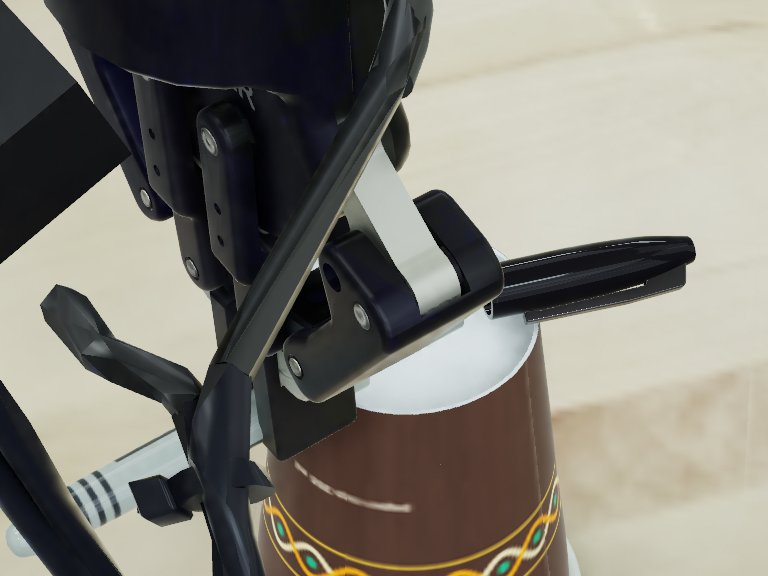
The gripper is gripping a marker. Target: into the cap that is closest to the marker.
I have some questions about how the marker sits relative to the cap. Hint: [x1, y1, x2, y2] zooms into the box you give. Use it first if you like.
[430, 250, 540, 360]
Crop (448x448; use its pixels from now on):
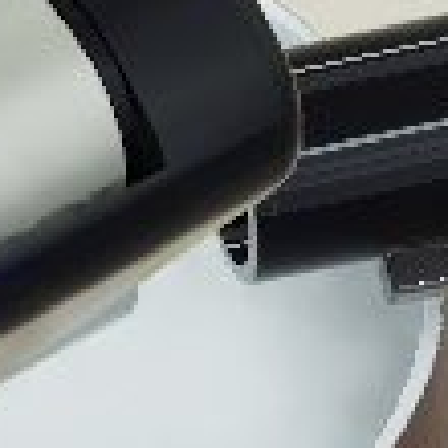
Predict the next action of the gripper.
Swing the marker's back end 14.7 deg up in the image and 11.0 deg farther from the camera, pivoting on its leading end. Move the marker 2.1 mm up in the image and 7.1 mm farther from the camera. Then slide it straight in.
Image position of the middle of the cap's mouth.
(223, 177)
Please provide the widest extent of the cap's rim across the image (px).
181 px
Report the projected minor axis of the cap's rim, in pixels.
39 px
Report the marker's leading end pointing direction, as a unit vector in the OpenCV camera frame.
[0.83, -0.43, 0.35]
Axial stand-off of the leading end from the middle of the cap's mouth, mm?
9.7 mm
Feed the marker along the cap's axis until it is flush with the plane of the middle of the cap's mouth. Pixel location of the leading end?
(257, 208)
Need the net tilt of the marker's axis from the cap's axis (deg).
18.3 deg
